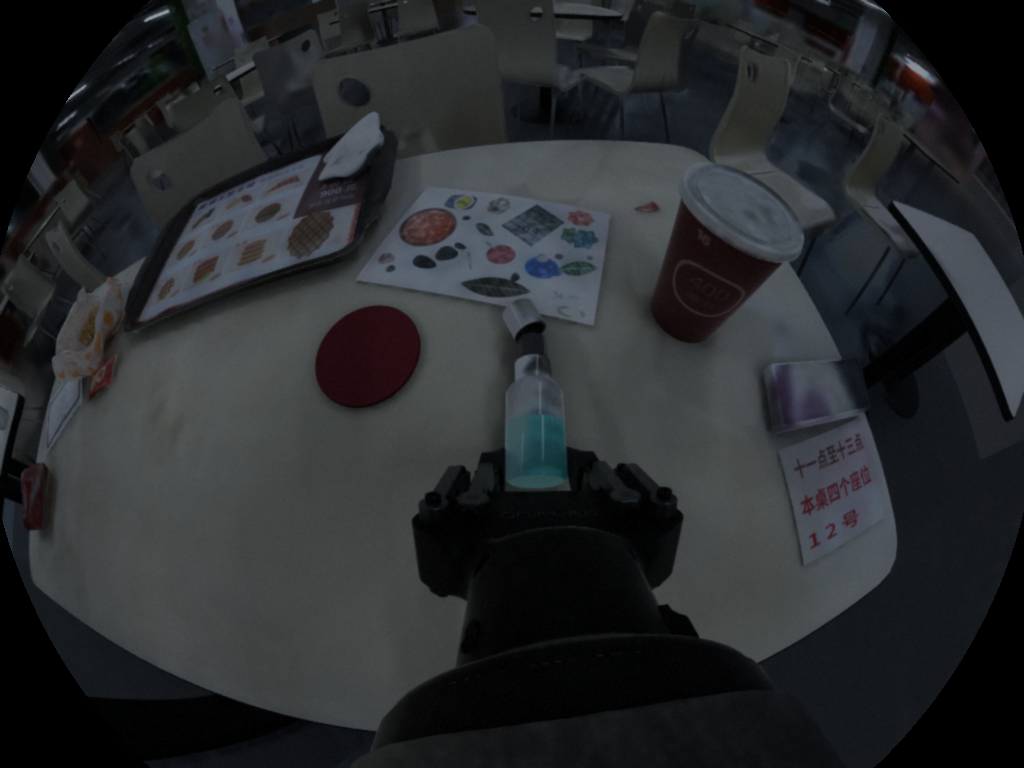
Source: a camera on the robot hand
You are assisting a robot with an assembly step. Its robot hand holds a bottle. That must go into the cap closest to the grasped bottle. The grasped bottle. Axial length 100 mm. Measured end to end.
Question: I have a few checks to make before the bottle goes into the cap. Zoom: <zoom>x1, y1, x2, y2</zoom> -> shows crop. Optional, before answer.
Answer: <zoom>490, 280, 630, 420</zoom>
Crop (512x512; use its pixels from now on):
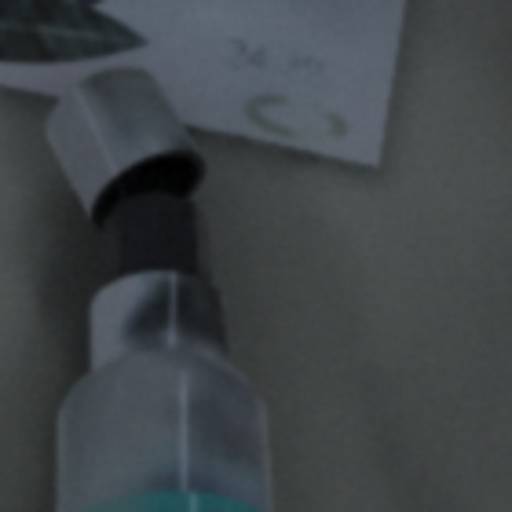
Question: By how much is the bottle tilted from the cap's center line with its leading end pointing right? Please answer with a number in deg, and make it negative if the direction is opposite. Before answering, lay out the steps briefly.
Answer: Leading end at (155,222)
50 mm back along its center line: (163,457)
If it were straight, that would be at (277,442)
The difference has a component of 105.1 px left
At about 5.7 px/mm, that's 105.1 / 5.7 = 18.4 mm
Its tail end leans asin(18.4 / 50) = 22° that way, so its leading end points right
So: +22
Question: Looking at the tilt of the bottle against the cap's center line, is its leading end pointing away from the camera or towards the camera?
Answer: away
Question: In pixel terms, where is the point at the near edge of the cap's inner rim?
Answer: (135,168)
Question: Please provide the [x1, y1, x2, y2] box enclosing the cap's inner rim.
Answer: [99, 155, 198, 225]
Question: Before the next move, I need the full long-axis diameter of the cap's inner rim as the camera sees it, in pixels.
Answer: 110
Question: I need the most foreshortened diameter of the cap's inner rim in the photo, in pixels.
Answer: 52
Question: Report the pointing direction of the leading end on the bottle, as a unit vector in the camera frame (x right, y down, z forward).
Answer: [0.00, -0.87, 0.49]
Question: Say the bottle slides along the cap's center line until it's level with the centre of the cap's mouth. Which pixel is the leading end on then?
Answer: (139,195)
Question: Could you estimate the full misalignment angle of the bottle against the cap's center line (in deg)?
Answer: 25
